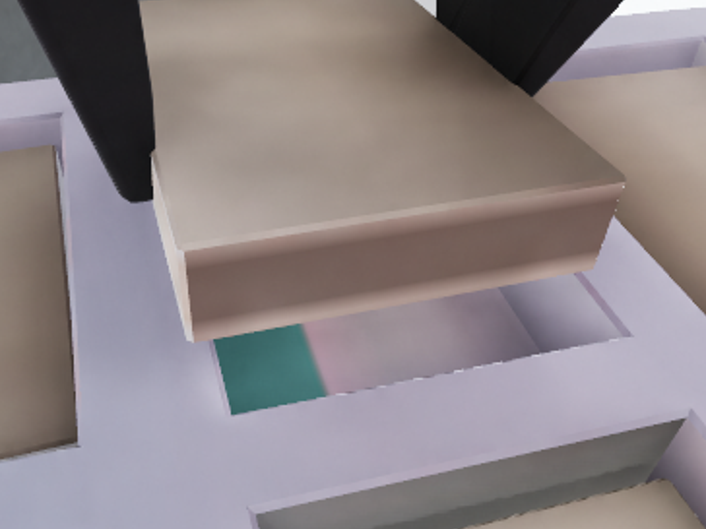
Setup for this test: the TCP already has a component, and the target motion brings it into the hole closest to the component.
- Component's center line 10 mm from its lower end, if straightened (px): (317, 74)
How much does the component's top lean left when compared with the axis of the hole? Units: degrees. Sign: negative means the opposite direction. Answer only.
0
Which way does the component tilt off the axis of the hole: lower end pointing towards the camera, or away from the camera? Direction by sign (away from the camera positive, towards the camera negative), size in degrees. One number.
-3
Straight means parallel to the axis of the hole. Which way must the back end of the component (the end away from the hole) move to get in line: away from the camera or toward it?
Toward it
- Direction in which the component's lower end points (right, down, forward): [-0.01, 0.76, 0.65]
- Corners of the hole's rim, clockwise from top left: (154, 104), (417, 71), (629, 335), (228, 416)
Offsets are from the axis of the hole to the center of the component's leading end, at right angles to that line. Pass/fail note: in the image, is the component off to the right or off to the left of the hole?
Off to the left
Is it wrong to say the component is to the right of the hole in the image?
Yes
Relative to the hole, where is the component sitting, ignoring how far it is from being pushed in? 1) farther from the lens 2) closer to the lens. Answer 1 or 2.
2
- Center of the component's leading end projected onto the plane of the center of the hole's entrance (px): (312, 210)
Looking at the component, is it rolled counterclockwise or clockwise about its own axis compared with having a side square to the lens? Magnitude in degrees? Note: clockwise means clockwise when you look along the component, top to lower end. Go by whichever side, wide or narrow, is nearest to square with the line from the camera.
18° counterclockwise
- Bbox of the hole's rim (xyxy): [154, 71, 629, 416]
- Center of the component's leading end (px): (314, 157)
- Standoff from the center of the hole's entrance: 7.4 mm
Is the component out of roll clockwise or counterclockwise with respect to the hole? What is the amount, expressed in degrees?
1° counterclockwise
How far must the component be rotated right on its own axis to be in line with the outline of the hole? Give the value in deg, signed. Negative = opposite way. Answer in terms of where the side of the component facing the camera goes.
-1
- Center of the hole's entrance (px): (348, 198)
